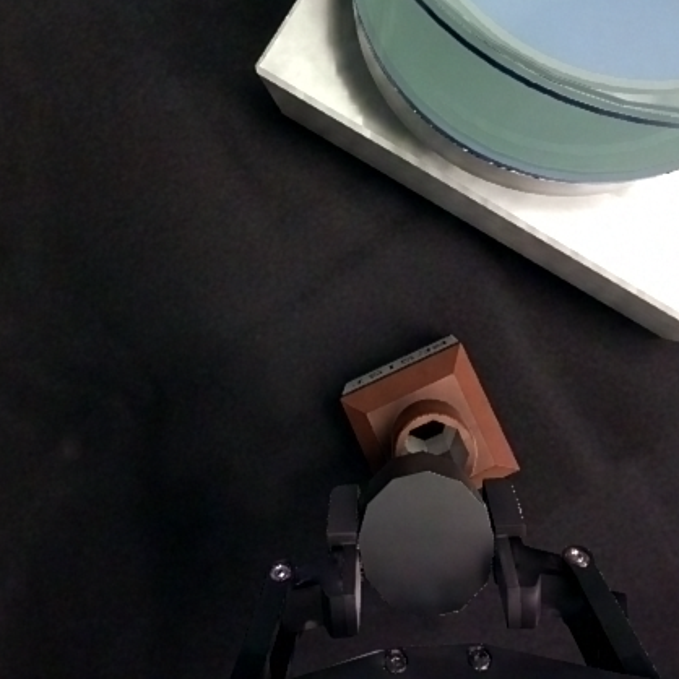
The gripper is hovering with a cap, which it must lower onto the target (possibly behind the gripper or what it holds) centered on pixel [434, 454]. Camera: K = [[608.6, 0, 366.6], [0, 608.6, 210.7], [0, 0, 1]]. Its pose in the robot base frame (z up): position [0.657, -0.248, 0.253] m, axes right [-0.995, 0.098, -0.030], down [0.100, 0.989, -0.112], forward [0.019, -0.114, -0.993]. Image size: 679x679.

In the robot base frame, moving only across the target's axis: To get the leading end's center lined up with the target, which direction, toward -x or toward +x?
-x
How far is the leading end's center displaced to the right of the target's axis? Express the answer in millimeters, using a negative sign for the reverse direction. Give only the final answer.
-7.4
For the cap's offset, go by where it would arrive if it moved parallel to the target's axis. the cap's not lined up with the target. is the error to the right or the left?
to the left
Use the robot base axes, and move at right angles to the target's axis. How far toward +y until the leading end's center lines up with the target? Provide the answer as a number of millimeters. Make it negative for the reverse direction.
-14.4
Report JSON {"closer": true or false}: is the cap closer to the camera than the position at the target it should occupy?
{"closer": false}
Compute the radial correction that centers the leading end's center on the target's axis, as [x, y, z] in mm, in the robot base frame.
[-5.9, -14.4, 0.0]
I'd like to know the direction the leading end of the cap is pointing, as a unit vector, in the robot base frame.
[0.00, 0.05, -1.00]
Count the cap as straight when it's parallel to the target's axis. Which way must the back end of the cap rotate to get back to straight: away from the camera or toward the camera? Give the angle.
Away from the camera, 3°
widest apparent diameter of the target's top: 86 px
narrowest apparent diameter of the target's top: 82 px
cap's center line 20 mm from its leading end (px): (425, 540)
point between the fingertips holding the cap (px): (422, 517)
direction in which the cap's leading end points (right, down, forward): [0.04, 0.16, 0.99]
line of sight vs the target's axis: 16°
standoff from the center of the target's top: 5.8 mm
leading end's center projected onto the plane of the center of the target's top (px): (420, 506)
